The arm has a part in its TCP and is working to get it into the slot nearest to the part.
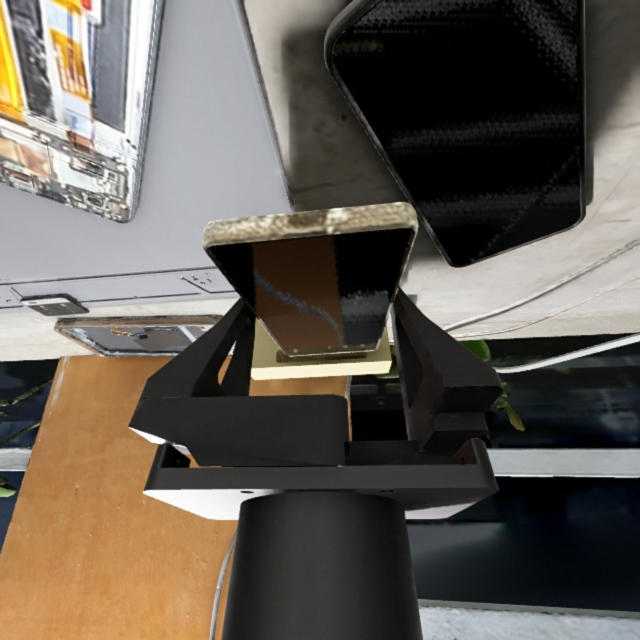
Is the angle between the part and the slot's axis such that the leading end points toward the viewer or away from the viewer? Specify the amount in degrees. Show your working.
Leading end at [331, 348]
50 mm back along its center line: [327, 329]
If it were straight, that would be at [327, 320]
The difference has a component of 8.9 px toward the viewer
At about 1.27 px/mm, that's 8.9 / 1.27 = 7.0 mm
Its back end leans asin(7.0 / 50) = 8° that way, so its leading end points away from the viewer
Answer: 8 deg away

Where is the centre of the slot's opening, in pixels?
[321, 353]

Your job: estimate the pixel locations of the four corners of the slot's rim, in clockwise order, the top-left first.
[276, 349], [366, 344], [367, 358], [276, 363]

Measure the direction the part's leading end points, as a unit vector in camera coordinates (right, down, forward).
[0.08, 0.34, 0.94]

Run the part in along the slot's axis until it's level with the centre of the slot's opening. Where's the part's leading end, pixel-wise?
[331, 351]
